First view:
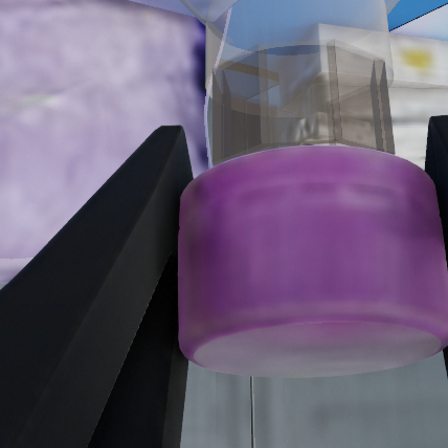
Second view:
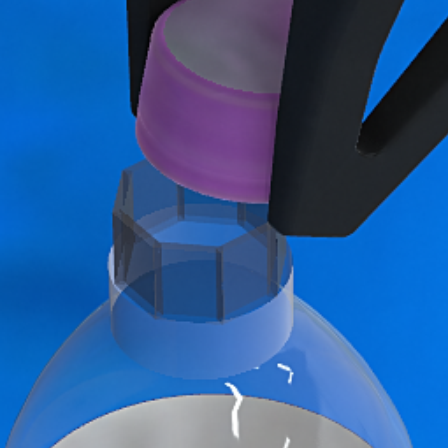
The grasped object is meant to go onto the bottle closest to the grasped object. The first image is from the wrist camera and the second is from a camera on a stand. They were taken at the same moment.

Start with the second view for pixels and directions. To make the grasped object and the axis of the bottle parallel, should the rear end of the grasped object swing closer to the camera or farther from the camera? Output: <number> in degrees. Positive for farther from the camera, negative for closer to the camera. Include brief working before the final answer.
If it were straight, the grasped object would be seen about 51° from end-on
It's seen about 56° from end-on
Its rear end leans 56 - 51 = 5° farther from the camera, so its leading end points closer to the camera
=> -5

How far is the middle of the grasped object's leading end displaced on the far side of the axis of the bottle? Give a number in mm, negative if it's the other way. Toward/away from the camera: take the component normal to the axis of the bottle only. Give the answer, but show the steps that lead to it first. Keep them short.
The second view: leading end at (242, 142), bottle at (199, 197)
The first view: leading end at (307, 201), bottle at (304, 168)
Let g be the gap along the axis, d the offset away from the second view's camera, and s the offset to the right in the second view
s ≈ 6.2 mm
In the second view it looks 7.5 mm out along the axis: 0.77 g + 0.64 d = 7.5
In the first view it looks 3.9 mm out along the axis: 0.96 g - 0.16 d - 0.22 s = 3.9
Solving: g = 6.2 mm, d = 4.3 mm
=> 4.3

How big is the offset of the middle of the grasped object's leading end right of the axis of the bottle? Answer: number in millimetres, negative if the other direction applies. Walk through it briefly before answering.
Leading end at (242, 142), bottle at (199, 197)
Gap along the axis ≈ 6.2 mm
Pushed straight on, it lands at (242, 177)
Its miss has a component of 44.3 px right
Scale that way ≈ 7.15 px/mm
Offset = 44.3 / 7.15 = 6.2 mm
=> 6.2
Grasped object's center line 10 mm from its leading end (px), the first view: (312, 286)
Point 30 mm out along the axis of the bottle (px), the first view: (319, 424)
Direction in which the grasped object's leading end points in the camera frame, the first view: [-0.04, -0.82, 0.57]
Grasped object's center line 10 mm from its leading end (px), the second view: (251, 83)
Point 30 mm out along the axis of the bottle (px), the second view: (195, 28)
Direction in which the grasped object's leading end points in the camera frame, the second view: [-0.15, 0.80, 0.57]
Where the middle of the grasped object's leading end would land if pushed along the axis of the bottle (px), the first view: (304, 151)

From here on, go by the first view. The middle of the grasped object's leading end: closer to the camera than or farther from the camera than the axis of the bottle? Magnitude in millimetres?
7.6 mm closer

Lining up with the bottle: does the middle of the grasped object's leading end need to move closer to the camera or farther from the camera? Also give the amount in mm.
7.6 mm farther
